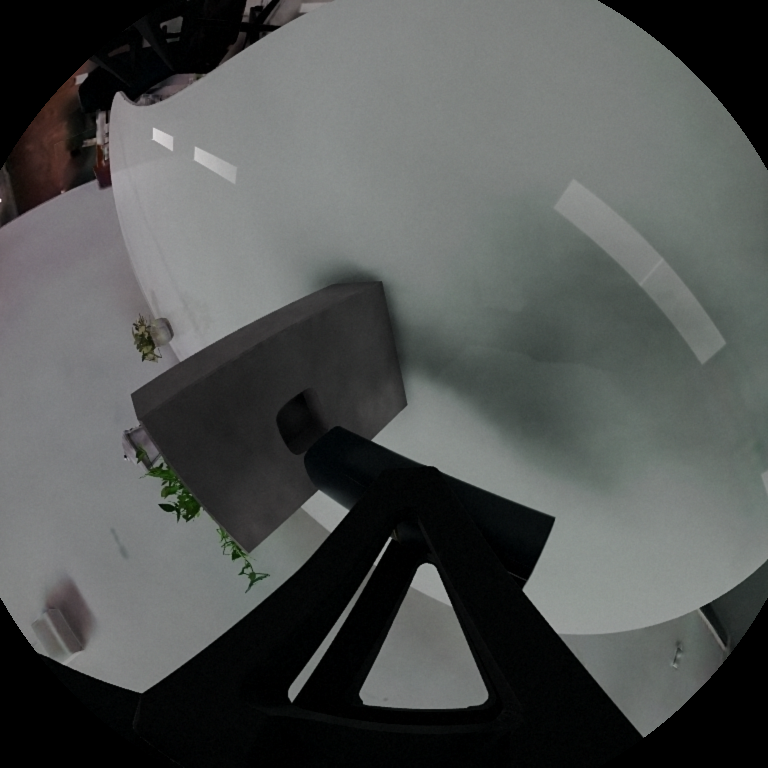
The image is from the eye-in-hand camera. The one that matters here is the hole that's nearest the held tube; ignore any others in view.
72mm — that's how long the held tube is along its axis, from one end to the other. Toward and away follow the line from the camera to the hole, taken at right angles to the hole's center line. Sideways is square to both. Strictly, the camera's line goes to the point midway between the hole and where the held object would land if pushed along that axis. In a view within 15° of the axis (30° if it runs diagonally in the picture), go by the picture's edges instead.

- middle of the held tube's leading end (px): x=328, y=460
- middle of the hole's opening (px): x=303, y=423
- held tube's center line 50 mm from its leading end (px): x=457, y=529
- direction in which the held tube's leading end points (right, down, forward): [-0.76, -0.23, 0.61]
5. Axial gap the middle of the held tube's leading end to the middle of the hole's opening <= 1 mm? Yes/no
no
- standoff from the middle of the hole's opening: 13.1 mm
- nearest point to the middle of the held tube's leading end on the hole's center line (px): x=326, y=434
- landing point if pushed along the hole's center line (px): x=306, y=447
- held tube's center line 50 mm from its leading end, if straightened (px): x=460, y=522
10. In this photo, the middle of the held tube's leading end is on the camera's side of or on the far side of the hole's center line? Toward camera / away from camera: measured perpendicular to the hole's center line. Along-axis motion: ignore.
far side
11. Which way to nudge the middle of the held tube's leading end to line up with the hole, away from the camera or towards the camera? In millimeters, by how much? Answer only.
towards, 6.5 mm
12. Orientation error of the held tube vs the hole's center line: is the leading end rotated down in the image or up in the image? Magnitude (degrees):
up, 2°
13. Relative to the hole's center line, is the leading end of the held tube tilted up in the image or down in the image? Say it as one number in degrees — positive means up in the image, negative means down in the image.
2
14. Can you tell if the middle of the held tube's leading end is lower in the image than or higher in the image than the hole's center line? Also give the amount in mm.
lower, 7.6 mm
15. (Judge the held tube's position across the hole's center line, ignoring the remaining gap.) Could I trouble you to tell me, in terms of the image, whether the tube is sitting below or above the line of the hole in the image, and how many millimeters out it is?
Below, 7.6 mm
